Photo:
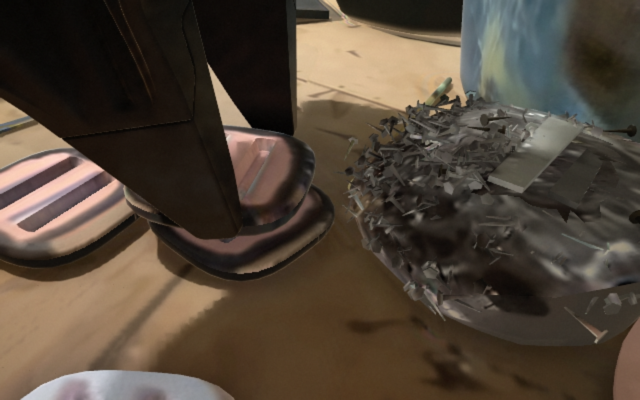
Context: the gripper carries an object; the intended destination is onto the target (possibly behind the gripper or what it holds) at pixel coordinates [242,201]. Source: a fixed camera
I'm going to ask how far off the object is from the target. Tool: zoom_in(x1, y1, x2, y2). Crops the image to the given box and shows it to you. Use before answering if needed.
zoom_in(60, 10, 420, 370)
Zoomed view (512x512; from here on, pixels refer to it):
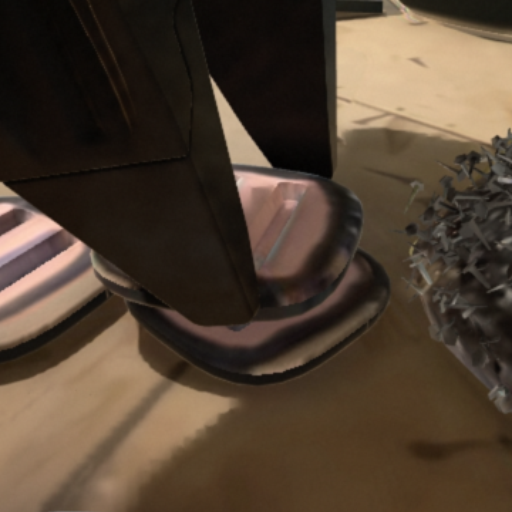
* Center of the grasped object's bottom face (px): x=236, y=247
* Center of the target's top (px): x=259, y=272
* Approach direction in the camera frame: [-0.07, 0.81, 0.59]
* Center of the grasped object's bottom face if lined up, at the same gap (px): x=258, y=251
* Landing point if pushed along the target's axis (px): x=237, y=268
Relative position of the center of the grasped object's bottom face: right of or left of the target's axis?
Left
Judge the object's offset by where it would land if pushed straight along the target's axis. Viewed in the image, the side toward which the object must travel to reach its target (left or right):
Right
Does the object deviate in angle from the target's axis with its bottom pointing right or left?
Right
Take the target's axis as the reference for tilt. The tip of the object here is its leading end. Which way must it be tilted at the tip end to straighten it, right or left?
left
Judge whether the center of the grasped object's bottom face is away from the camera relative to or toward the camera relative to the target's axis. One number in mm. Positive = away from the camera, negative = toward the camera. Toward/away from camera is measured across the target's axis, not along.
+2
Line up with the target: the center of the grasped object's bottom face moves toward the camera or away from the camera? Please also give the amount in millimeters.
Toward, 2 mm
